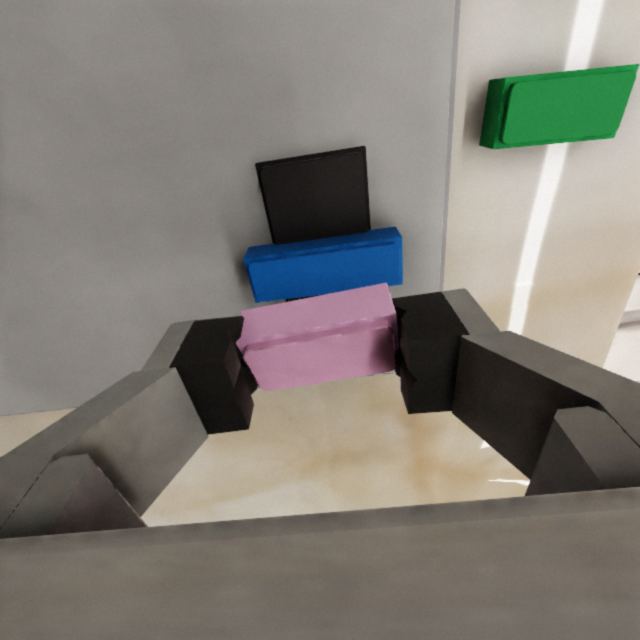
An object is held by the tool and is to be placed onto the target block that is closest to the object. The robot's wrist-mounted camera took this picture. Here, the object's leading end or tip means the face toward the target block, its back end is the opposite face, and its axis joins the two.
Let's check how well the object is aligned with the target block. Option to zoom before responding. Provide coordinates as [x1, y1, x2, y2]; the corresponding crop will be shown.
[190, 150, 470, 430]
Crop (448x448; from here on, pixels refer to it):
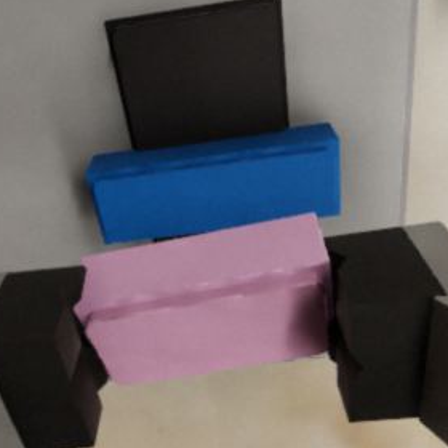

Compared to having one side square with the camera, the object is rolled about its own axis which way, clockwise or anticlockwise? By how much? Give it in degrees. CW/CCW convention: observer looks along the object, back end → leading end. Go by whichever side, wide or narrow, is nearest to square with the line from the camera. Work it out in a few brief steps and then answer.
Across its leading end, its midline runs from (100, 297) to (319, 257)
Square to the camera, that would run from (95, 283) to (319, 272)
So it's rolled about 10° anticlockwise
=> Anticlockwise, 10 deg

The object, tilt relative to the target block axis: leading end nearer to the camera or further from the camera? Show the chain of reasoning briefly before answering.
If it were straight, the object would be seen about 33° from end-on
It's seen about 43° from end-on
Its back end leans 43 - 33 = 10° further from the camera, so its leading end points nearer to the camera
=> Nearer

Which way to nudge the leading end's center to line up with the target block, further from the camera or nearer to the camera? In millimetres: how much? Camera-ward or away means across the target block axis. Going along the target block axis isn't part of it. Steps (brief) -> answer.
Leading end at (207, 277), target block at (215, 199)
Gap along the axis ≈ 30.2 mm
Pushed straight on, it lands at (206, 190)
Its miss has a component of 9.2 px nearer to the camera
Scale that way ≈ 4.82 px/mm
Offset = 9.2 / 4.82 = 1.9 mm
=> Further, 1.9 mm

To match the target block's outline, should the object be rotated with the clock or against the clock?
with

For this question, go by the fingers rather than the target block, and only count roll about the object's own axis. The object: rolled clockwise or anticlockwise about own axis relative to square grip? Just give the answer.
Anticlockwise

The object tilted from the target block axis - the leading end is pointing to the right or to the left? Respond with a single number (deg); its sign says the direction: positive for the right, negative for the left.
-1

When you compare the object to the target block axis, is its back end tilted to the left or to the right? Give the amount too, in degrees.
Right, 1 deg
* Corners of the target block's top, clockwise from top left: (89, 181), (336, 147), (337, 216), (107, 245)
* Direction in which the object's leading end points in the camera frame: [-0.04, -0.67, 0.74]
